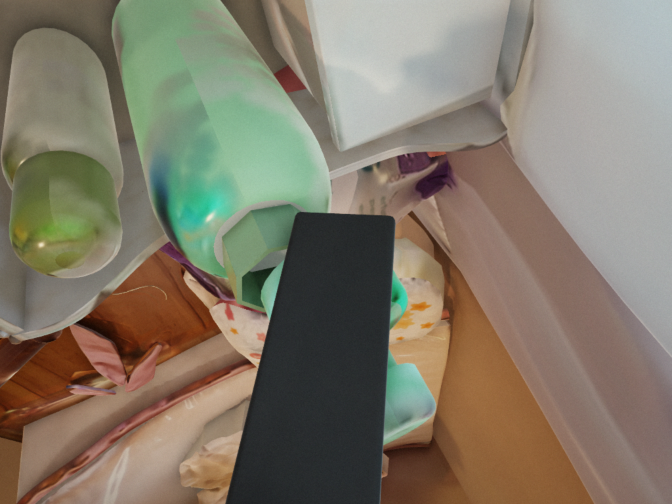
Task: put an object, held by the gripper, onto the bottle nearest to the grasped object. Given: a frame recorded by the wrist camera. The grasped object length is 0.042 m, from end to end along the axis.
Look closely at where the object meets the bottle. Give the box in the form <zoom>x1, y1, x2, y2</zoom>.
<zoom>130, 154, 480, 504</zoom>
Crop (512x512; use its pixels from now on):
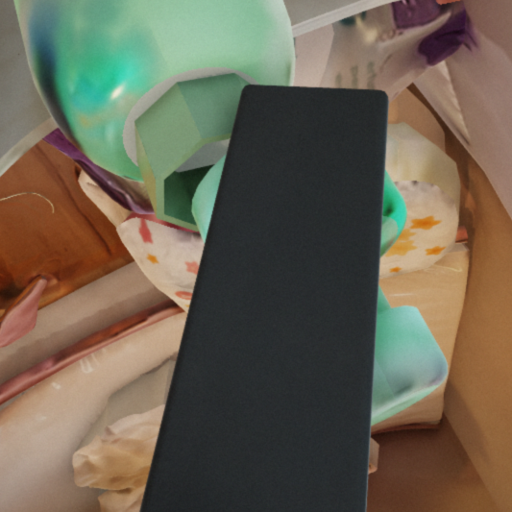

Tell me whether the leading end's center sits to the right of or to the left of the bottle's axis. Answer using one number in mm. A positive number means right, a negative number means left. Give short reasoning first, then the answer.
Leading end at (280, 178), bottle at (228, 182)
Gap along the axis ≈ 3.8 mm
Pushed straight on, it lands at (272, 163)
Its miss has a component of 48.3 px right
Scale that way ≈ 5.51 px/mm
Offset = 48.3 / 5.51 = 8.8 mm
Answer: 8.8

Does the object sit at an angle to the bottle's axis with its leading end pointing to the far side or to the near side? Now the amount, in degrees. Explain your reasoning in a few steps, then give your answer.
If it were straight, the object would be seen about 57° from end-on
It's seen about 61° from end-on
Its tail end leans 61 - 57 = 4° to the far side, so its leading end points to the near side
Answer: near side, 4 degrees
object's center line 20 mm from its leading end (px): (329, 274)
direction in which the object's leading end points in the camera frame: [-0.41, -0.75, 0.51]
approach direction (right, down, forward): [-0.41, -0.70, 0.58]
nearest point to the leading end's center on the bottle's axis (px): (235, 198)
